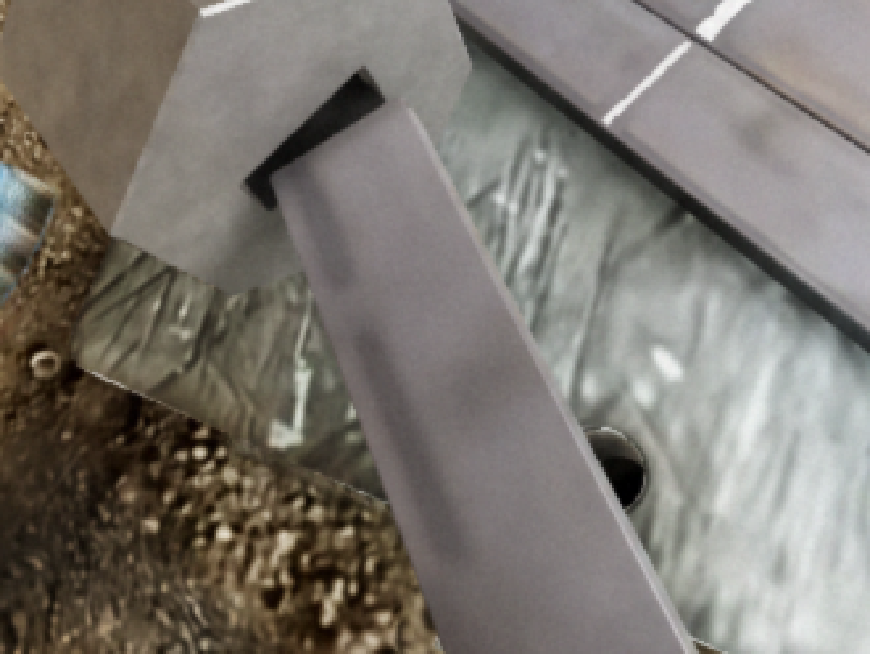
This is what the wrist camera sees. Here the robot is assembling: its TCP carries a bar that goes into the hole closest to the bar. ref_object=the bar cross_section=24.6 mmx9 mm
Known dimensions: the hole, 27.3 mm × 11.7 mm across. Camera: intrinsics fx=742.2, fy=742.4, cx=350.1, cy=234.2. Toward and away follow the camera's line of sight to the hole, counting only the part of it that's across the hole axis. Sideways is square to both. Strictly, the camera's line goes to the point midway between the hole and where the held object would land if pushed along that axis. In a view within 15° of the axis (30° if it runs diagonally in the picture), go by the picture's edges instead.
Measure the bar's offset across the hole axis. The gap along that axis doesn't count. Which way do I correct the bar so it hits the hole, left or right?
left
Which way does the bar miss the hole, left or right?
right
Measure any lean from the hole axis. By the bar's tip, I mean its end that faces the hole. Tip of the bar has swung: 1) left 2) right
2
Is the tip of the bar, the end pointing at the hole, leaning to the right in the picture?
Yes
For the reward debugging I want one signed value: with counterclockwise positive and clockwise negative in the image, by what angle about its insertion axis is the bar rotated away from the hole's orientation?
3°
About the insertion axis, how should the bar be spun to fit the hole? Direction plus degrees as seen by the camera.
CW 3°
